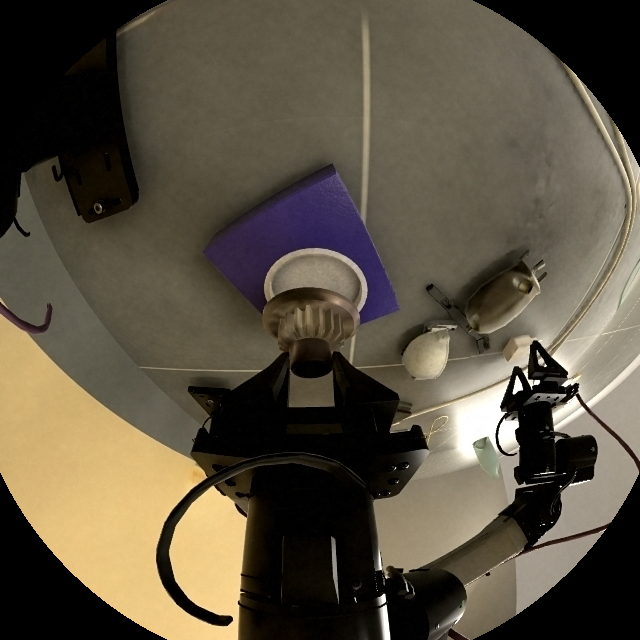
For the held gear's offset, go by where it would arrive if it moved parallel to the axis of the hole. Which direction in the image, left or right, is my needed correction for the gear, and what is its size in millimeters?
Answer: Right, 4.1 mm
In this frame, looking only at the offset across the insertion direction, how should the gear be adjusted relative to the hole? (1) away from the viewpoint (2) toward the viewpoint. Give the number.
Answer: 2
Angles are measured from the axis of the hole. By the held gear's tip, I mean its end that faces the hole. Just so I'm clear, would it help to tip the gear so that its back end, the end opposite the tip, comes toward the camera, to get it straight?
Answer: Yes
